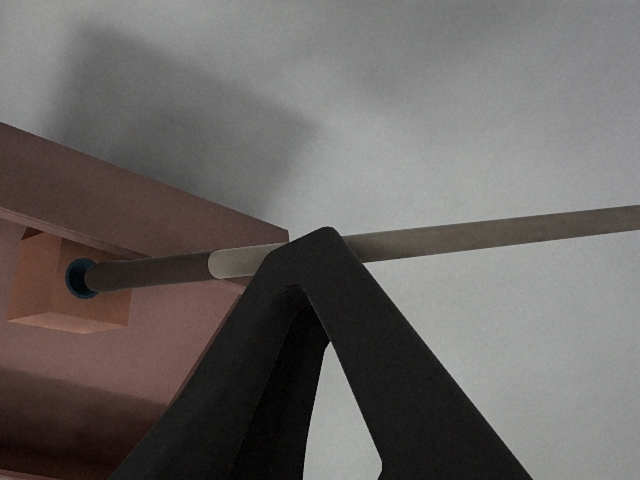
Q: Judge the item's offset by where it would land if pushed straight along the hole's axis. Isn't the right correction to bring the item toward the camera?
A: No

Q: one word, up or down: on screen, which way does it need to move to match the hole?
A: up

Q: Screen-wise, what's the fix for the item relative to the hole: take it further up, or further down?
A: Take it further up on the screen.

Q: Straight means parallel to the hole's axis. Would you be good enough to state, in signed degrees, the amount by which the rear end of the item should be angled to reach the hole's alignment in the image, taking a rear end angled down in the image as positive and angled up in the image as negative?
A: -4°

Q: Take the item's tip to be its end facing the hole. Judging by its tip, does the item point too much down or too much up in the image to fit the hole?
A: up

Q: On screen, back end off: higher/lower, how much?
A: Lower, 4°
